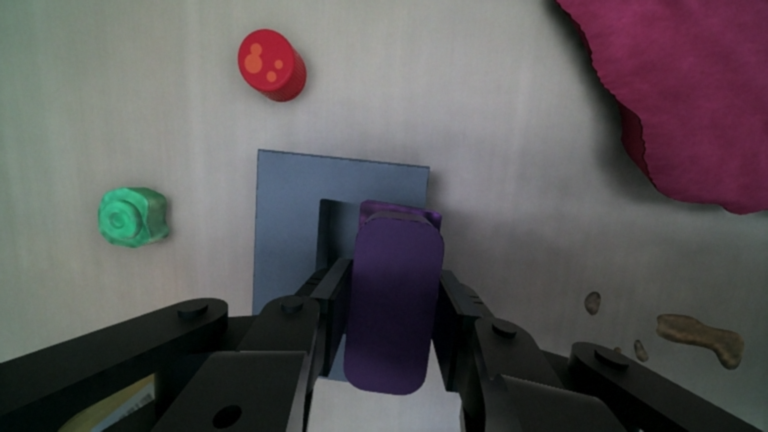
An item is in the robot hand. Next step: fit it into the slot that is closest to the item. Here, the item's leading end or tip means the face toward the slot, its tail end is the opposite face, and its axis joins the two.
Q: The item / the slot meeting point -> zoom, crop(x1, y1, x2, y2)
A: crop(200, 100, 520, 420)
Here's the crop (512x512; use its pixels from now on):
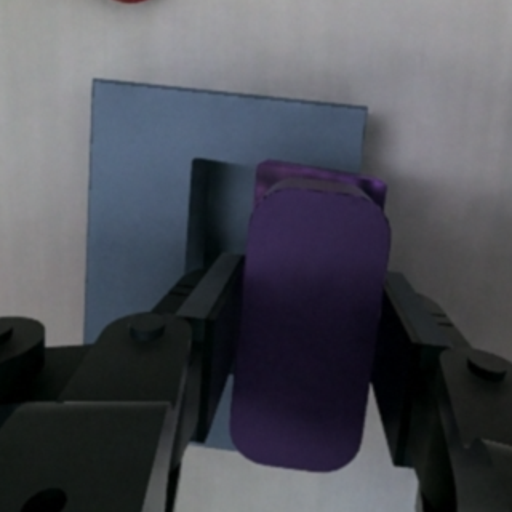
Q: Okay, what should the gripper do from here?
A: Shift the item 20 mm left and 6 mm farther from the camera. Then guide it straight in.
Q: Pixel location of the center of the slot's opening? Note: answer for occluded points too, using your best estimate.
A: (238, 273)
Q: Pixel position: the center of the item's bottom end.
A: (307, 276)
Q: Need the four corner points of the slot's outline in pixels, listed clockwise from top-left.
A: (192, 157), (304, 169), (281, 382), (177, 369)
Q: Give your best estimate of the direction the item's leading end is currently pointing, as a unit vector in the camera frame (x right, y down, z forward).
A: [0.04, -0.12, 0.99]
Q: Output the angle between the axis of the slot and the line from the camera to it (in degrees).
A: 23
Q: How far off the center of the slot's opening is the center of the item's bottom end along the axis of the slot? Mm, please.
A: 1 mm
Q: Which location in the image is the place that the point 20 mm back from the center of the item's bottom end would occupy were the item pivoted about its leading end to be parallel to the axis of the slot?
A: (305, 306)
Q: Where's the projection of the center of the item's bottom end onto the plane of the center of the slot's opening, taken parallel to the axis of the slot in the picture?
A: (307, 274)
